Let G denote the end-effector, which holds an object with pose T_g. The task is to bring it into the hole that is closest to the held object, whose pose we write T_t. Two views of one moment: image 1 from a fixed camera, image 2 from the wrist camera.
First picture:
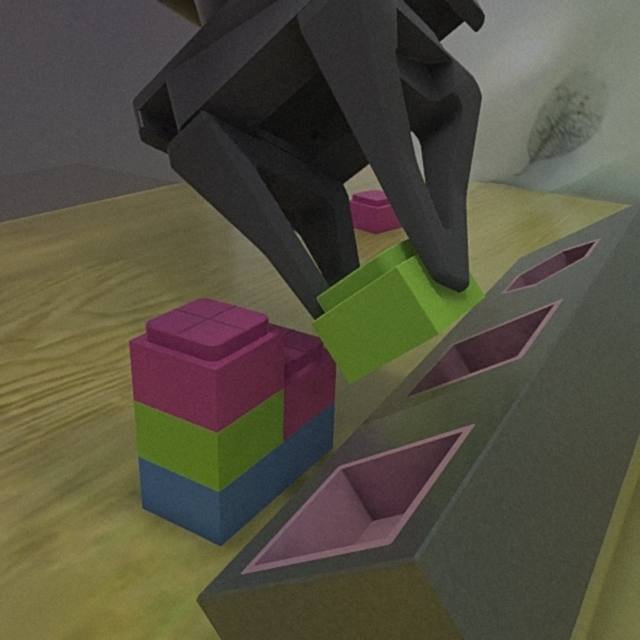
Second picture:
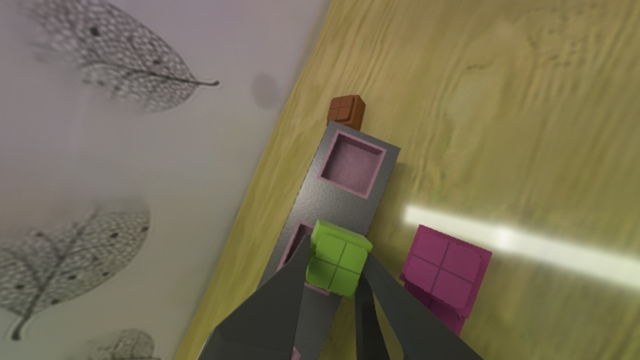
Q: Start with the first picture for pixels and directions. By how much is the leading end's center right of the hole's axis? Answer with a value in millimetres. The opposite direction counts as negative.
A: -13.3
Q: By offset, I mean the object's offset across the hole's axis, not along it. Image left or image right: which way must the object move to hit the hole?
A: Image right
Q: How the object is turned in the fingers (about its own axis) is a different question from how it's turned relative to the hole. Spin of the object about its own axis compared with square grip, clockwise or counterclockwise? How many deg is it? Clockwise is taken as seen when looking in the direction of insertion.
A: 9° clockwise
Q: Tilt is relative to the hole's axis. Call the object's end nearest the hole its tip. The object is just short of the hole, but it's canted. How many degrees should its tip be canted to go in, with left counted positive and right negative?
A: +2°
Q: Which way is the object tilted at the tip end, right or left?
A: Right
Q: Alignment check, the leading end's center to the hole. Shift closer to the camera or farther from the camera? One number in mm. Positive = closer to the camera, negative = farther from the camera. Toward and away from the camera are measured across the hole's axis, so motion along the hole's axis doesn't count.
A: -5.1
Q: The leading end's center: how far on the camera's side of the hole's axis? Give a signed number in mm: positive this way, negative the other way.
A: 5.1
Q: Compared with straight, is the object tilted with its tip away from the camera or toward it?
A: It's tilted with its tip toward the camera.
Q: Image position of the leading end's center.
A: (418, 339)
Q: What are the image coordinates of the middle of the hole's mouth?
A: (481, 350)
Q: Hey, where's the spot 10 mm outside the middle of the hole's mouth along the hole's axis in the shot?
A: (463, 319)
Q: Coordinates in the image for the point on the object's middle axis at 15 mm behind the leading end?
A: (388, 292)
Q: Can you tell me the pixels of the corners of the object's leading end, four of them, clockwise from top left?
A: (348, 384), (401, 344), (486, 296), (439, 333)
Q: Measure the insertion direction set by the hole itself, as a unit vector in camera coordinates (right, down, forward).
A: [0.51, 0.86, 0.08]
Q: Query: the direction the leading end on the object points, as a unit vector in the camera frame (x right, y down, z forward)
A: [0.53, 0.85, -0.03]
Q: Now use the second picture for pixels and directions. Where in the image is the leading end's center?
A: (332, 250)
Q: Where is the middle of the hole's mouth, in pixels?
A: (313, 256)
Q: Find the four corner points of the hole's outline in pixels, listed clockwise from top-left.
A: (300, 223), (346, 243), (326, 291), (279, 270)
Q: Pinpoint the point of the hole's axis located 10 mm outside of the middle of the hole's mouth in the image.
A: (312, 260)
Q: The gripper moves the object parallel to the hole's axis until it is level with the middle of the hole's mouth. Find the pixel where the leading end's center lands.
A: (331, 246)
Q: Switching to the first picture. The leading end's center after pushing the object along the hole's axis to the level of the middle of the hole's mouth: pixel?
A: (440, 377)
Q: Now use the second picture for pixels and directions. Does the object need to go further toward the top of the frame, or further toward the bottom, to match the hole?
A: Further toward the bottom
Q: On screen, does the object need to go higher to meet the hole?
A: No
